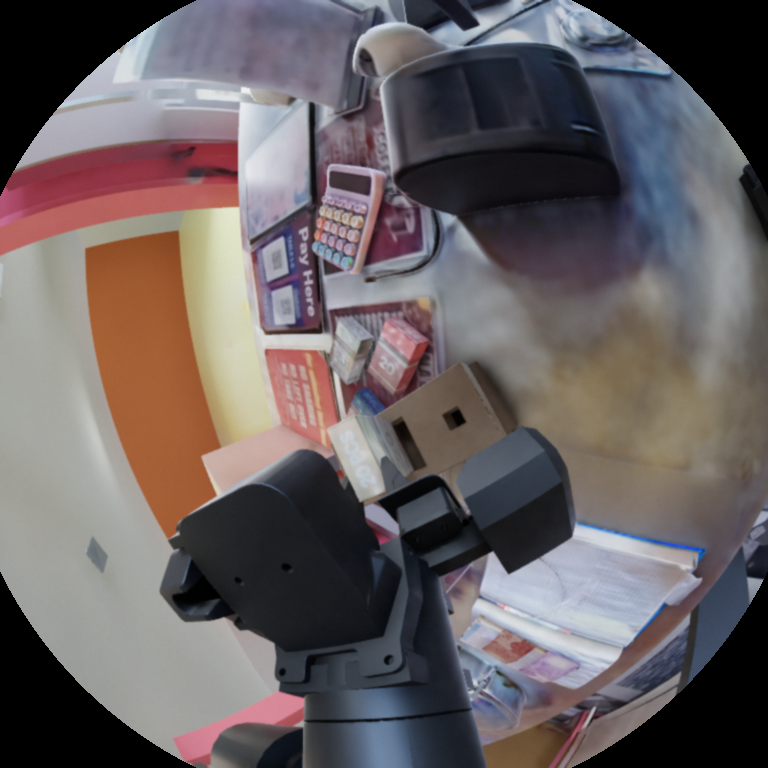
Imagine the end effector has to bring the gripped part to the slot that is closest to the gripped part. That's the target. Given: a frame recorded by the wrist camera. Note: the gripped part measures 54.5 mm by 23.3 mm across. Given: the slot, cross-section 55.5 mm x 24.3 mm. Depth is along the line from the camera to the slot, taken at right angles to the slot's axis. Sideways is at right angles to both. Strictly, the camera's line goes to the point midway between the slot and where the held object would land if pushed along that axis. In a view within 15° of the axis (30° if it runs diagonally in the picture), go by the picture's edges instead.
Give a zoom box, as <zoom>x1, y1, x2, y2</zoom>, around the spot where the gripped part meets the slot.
<zoom>300, 360, 510, 570</zoom>
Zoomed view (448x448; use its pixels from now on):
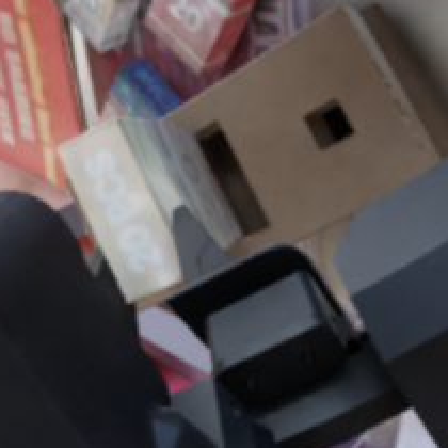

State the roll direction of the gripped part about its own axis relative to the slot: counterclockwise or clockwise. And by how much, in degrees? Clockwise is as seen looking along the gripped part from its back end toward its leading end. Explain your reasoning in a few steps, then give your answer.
Across its leading end, its midline runs from (166, 135) to (220, 247)
Matched to the slot, that would run from (165, 135) to (221, 246)
So it's rolled about 1° clockwise
So: clockwise, 1°

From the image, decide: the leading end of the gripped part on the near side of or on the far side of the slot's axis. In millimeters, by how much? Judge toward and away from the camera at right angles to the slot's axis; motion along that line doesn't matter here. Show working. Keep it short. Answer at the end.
Leading end at (193, 191), slot at (222, 183)
Gap along the axis ≈ 24.9 mm
Pushed straight in, it lands at (218, 183)
Its miss has a component of 4.6 px to the far side
Scale that way ≈ 1.91 px/mm
Offset = 4.6 / 1.91 = 2.4 mm
So: far side, 2.4 mm

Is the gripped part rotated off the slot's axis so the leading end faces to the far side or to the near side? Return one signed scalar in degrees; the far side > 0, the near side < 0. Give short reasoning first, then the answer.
Leading end at (193, 191)
50 mm back along its center line: (157, 201)
If it were straight, that would be at (128, 209)
The difference has a component of 27.5 px to the near side
At about 2.29 px/mm, that's 27.5 / 2.29 = 12.0 mm
Its back end leans asin(12.0 / 50) = 14° that way, so its leading end points to the far side
So: 14
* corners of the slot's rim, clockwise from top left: (177, 143), (217, 119), (270, 226), (228, 246)
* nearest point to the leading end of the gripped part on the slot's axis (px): (198, 191)
